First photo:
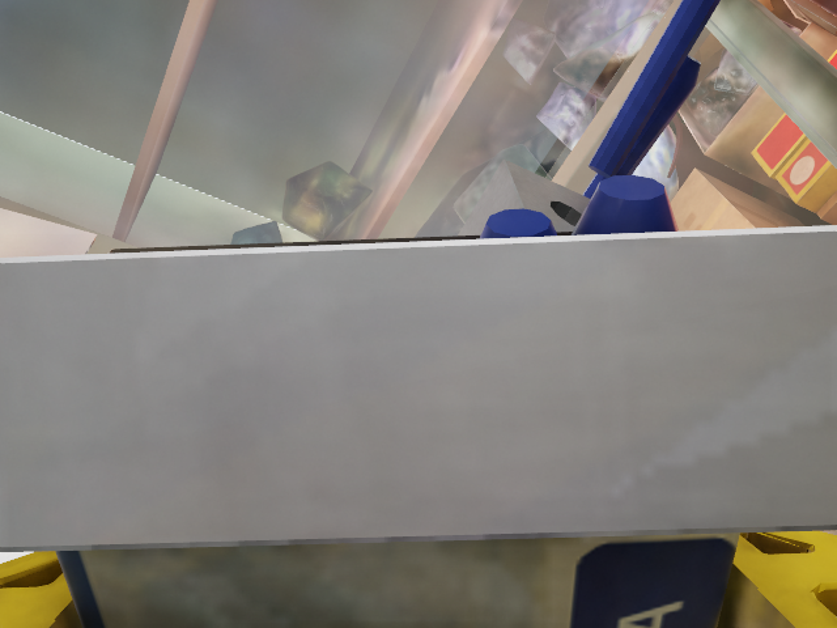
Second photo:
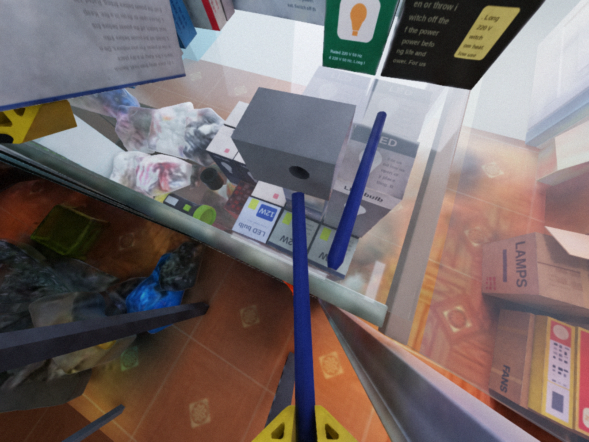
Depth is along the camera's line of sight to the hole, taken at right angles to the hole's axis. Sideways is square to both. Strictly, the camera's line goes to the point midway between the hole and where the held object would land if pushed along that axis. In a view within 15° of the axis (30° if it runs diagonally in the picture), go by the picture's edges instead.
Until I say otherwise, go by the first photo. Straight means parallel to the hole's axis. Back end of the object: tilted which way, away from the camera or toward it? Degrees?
Away from the camera, 22°

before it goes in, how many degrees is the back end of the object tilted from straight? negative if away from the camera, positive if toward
-22°

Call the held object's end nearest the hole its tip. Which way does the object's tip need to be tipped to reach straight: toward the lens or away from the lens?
Away from the lens, by 22°.

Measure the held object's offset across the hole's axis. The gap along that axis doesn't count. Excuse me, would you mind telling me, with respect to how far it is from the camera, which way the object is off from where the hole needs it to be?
Too far from the camera

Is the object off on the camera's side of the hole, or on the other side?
the other side

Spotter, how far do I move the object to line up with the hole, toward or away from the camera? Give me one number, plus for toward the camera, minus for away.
+4.5 mm
